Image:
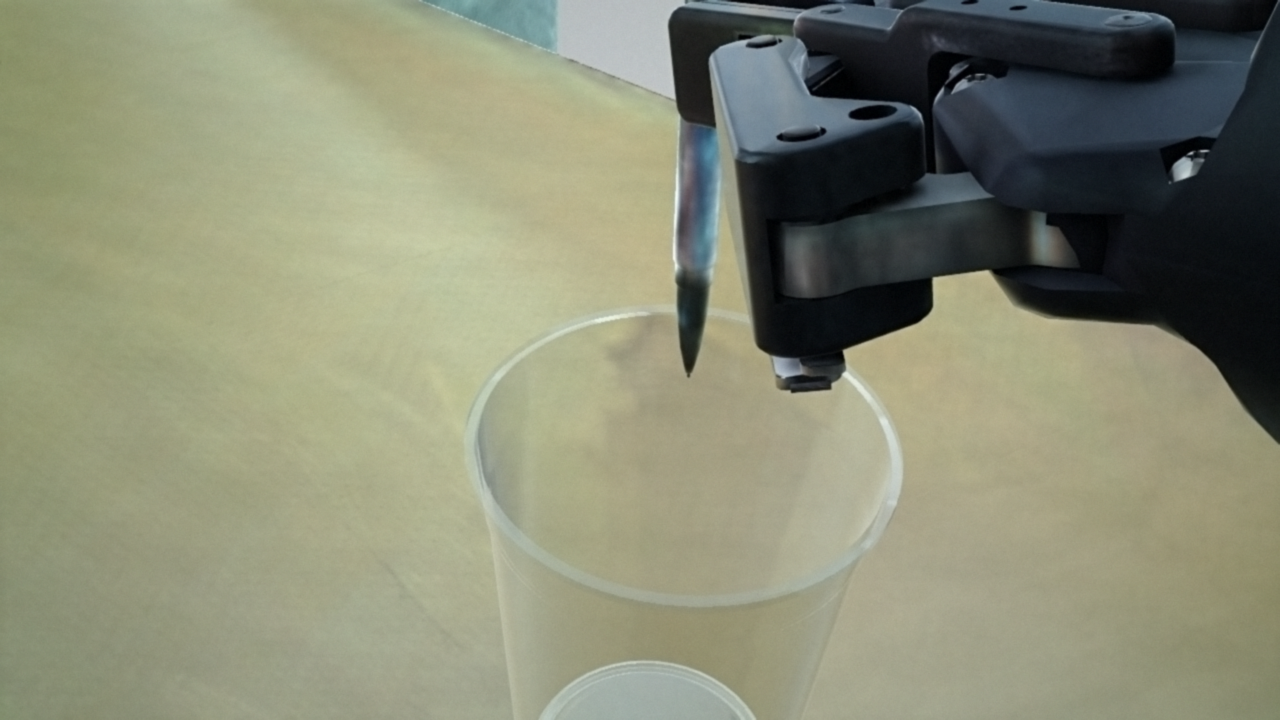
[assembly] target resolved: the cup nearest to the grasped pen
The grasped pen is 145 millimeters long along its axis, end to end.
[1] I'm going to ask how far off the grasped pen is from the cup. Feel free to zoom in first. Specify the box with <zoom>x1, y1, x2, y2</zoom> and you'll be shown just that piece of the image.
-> <zoom>370, 0, 1090, 720</zoom>
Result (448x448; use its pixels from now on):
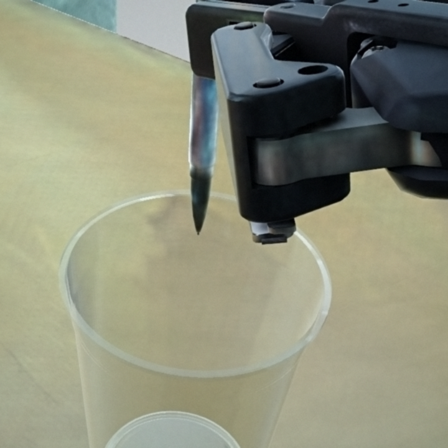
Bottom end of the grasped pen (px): (198, 234)
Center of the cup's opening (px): (195, 273)
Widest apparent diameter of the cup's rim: 257 px
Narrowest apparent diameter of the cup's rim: 174 px
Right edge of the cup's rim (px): (323, 287)
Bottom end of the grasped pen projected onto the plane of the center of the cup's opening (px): (197, 243)
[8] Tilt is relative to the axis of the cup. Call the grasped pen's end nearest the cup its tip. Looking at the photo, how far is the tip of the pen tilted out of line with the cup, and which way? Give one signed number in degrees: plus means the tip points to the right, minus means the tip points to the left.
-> 2°
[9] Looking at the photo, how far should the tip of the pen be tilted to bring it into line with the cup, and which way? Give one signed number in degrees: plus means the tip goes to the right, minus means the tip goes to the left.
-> -2°
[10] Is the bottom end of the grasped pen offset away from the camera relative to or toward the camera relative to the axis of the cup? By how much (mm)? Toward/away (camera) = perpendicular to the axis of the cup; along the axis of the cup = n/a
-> Away, 15 mm
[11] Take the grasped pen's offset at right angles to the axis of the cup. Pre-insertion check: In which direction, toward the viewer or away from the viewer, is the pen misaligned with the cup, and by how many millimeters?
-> Away from the viewer, 15 mm
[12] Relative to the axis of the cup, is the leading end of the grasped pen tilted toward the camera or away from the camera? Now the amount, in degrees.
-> Toward, 3°
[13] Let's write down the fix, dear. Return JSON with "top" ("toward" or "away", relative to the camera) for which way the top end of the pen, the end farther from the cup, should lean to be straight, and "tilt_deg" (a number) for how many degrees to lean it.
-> {"top": "toward", "tilt_deg": 3}
